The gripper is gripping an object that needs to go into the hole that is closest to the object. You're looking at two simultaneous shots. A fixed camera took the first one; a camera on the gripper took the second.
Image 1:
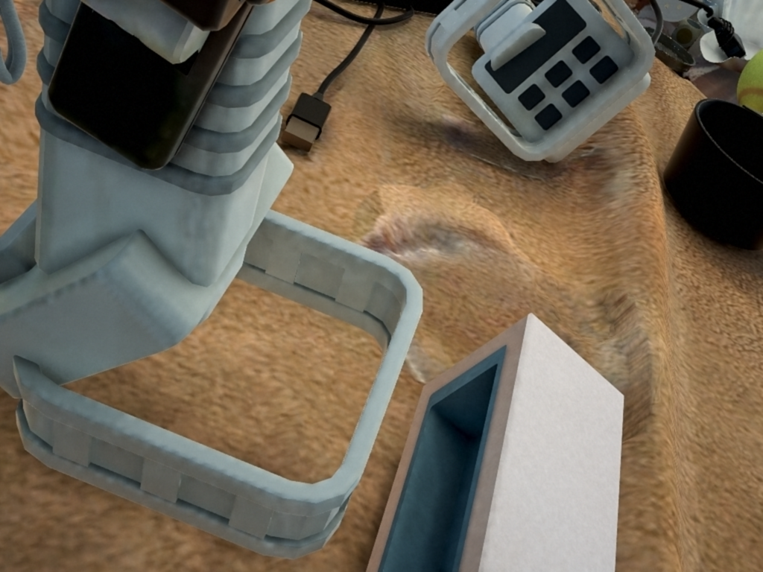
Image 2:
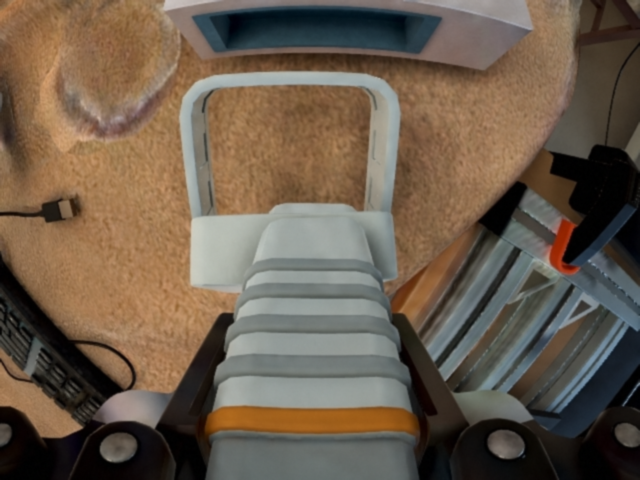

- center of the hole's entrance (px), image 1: (434, 495)
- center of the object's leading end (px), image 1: (382, 413)
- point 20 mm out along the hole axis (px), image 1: (371, 444)
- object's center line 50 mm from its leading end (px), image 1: (185, 334)
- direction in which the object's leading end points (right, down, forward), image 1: [0.93, 0.37, -0.02]
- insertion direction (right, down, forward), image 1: [0.74, 0.63, 0.24]
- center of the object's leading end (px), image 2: (289, 72)
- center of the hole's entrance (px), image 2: (316, 28)
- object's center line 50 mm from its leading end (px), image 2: (290, 199)
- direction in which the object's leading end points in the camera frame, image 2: [0.02, -0.88, -0.48]
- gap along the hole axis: 20 mm
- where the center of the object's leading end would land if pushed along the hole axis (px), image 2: (292, 27)
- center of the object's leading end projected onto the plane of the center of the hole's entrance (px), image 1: (444, 464)
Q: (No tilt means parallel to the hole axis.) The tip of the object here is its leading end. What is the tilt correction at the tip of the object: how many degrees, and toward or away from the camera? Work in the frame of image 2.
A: 24.1° away from the camera
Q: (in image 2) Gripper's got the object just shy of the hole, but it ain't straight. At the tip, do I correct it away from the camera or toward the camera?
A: Away
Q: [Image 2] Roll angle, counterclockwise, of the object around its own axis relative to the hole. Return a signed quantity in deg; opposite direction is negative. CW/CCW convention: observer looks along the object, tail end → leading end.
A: -5.8
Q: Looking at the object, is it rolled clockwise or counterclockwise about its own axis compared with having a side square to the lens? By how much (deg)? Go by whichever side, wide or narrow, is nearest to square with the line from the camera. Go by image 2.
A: clockwise, 0.4°
